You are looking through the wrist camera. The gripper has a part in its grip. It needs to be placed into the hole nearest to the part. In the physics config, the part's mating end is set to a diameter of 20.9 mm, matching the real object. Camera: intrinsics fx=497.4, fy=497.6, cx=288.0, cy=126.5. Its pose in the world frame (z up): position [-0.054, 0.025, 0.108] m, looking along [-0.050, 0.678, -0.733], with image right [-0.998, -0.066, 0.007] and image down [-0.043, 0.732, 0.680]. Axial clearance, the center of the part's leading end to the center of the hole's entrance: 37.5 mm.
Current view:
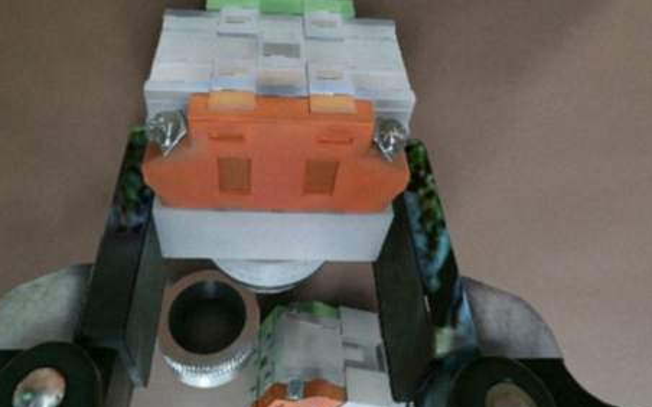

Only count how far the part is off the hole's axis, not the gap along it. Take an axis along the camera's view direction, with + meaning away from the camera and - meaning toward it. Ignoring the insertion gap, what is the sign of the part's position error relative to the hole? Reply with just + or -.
-
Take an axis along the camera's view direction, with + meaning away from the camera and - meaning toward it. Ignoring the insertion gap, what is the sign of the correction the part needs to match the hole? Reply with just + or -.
+
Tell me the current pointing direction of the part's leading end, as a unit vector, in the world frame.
[0.00, 1.00, -0.06]
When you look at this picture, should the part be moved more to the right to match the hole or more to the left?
left
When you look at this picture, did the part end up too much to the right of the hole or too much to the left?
right
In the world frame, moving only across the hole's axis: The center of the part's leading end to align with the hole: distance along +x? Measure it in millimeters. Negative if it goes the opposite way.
+15.1
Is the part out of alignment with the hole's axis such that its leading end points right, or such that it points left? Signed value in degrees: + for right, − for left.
0
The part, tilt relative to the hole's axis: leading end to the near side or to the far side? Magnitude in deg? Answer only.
far side, 4°
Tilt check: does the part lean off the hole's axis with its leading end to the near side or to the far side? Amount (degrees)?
far side, 4°
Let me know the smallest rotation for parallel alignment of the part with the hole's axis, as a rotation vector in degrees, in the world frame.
[4, 0, 0]
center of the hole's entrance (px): (207, 315)
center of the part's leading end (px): (267, 248)
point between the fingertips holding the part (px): (271, 160)
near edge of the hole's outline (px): (206, 355)
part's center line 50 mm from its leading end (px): (279, 76)
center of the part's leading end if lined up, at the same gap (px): (199, 235)
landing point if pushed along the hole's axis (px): (262, 327)
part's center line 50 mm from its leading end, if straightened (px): (279, 63)
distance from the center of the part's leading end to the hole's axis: 15.3 mm
